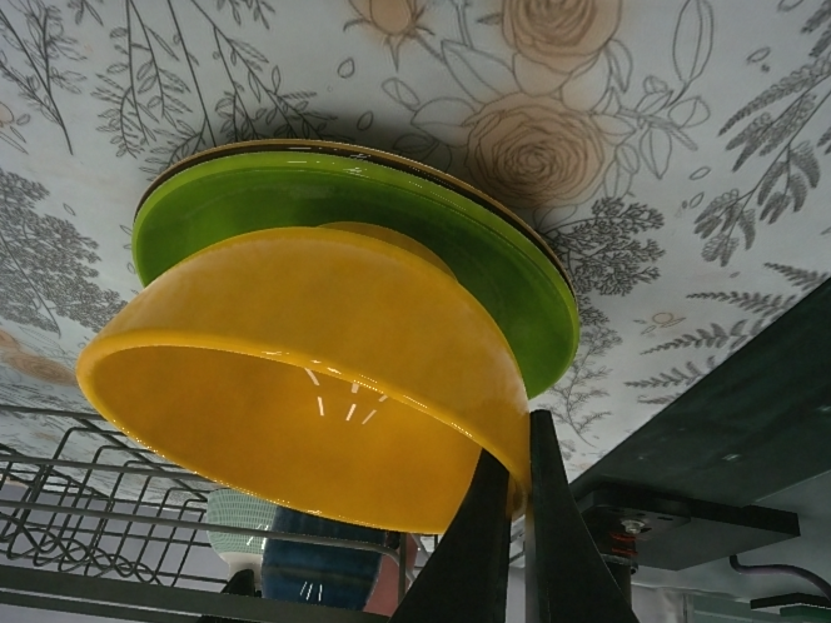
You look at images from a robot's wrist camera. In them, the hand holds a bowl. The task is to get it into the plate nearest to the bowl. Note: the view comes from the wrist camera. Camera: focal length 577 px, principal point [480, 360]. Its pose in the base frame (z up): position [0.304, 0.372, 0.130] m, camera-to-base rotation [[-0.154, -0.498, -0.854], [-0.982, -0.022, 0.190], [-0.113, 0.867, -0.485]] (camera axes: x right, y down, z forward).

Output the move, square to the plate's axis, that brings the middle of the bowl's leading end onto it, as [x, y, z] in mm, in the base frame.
[-29.1, 16.6, 0.0]
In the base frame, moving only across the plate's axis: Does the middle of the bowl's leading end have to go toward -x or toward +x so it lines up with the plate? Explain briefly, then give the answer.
Move to the right ≈ -2.1 mm, along [-0.44, -0.90, 0.00]
Move further from the camera ≈ 33.4 mm, along [-0.90, 0.44, 0.00]
x: -2.1 × -0.44 + 33.4 × -0.9 = -29.1 mm
=> -x
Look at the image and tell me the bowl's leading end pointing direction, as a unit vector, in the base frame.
[-0.05, -0.07, -1.00]
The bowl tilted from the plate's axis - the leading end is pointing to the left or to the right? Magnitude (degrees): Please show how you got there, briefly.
Leading end at [379, 282]
50 mm back along its center line: [325, 430]
If it were straight, that would be at [341, 434]
The difference has a component of 16.9 px to the left
At about 3.91 px/mm, that's 16.9 / 3.91 = 4.3 mm
Its tail end leans asin(4.3 / 50) = 5° that way, so its leading end points to the right
=> right, 5°
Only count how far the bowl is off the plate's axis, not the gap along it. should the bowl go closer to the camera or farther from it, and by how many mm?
farther from the camera, 33.4 mm
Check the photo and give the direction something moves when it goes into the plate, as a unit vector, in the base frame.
[0.00, 0.00, -1.00]
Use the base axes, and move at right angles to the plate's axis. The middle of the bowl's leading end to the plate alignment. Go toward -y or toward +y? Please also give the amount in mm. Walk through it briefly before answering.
Move to the right ≈ -2.1 mm, along [-0.44, -0.90, 0.00]
Move further from the camera ≈ 33.4 mm, along [-0.90, 0.44, 0.00]
y: -2.1 × -0.9 + 33.4 × 0.44 = 16.6 mm
=> +y, 16.6 mm
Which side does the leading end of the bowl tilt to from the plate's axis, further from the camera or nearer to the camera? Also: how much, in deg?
further, 1°
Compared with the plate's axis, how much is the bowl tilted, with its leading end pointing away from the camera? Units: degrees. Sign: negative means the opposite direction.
1
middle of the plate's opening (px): [361, 327]
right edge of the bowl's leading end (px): [460, 310]
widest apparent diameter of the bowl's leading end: 177 px
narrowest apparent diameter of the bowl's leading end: 100 px
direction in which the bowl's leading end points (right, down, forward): [0.19, -0.84, 0.51]
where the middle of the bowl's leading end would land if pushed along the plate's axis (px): [380, 276]
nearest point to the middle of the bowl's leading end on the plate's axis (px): [359, 333]
